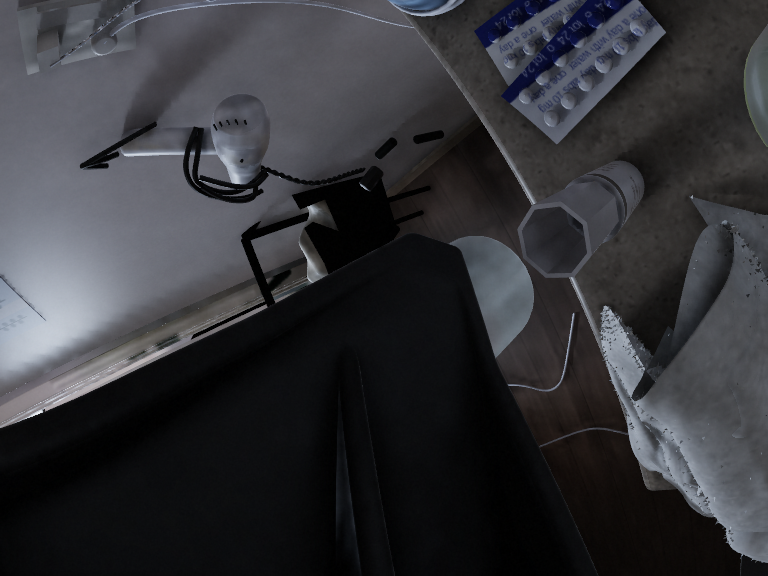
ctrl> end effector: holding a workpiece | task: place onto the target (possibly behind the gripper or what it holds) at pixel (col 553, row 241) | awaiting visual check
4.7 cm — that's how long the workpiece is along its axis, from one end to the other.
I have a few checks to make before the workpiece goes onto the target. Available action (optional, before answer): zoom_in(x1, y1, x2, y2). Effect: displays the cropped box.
zoom_in(370, 150, 620, 400)
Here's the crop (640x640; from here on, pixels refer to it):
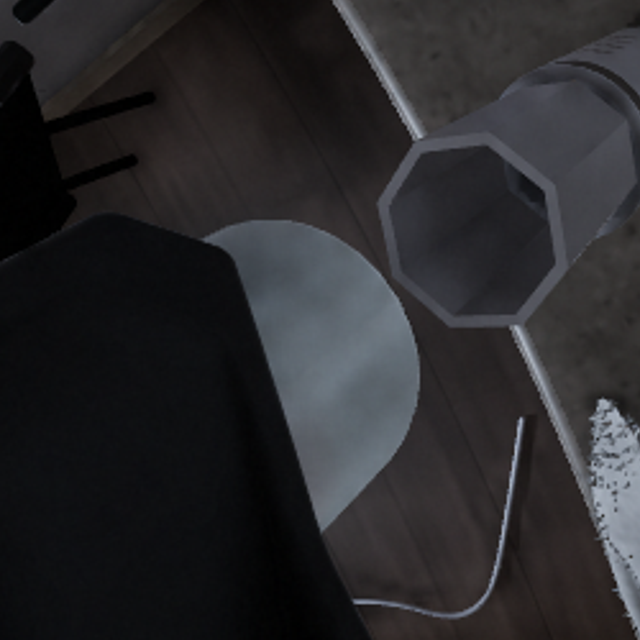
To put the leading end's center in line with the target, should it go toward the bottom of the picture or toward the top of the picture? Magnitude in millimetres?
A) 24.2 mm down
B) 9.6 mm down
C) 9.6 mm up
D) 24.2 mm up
C
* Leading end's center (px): (297, 350)
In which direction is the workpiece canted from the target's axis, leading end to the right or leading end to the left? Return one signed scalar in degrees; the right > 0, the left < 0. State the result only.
-1
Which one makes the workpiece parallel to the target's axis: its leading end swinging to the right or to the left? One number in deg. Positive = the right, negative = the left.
1
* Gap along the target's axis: 23.2 mm
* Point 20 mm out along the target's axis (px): (401, 287)
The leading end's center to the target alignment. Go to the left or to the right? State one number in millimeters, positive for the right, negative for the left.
9.0
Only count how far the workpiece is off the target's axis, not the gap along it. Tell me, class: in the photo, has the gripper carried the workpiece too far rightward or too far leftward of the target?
It has carried it too far leftward.
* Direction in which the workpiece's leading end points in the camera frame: [0.68, -0.36, 0.64]
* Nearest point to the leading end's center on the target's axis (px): (388, 298)
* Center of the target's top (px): (469, 233)
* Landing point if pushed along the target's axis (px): (389, 282)
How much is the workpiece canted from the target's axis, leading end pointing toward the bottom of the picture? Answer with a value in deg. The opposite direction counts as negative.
1
